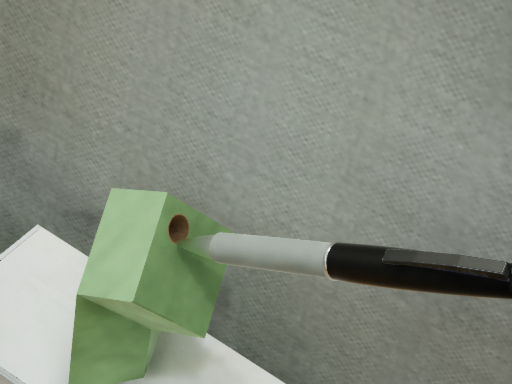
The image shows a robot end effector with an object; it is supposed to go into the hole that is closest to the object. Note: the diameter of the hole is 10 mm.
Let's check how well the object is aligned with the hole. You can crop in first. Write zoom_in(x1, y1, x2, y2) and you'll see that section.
zoom_in(130, 170, 270, 310)
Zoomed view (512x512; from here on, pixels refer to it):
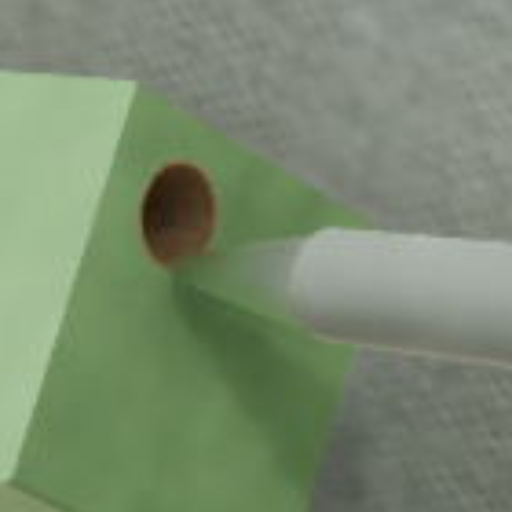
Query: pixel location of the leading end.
(177, 267)
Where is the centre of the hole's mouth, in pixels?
(177, 215)
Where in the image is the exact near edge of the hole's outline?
(142, 211)
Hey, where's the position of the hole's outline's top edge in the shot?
(183, 163)
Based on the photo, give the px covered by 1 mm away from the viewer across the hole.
7.1
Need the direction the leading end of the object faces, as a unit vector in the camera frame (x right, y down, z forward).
[-0.76, -0.06, 0.64]
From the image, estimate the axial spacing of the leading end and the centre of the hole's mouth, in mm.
2.5 mm
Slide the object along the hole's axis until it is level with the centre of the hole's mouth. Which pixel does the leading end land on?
(157, 265)
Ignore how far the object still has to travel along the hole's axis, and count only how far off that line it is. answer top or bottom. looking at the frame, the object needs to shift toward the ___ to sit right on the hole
top
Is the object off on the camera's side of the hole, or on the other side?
the camera's side
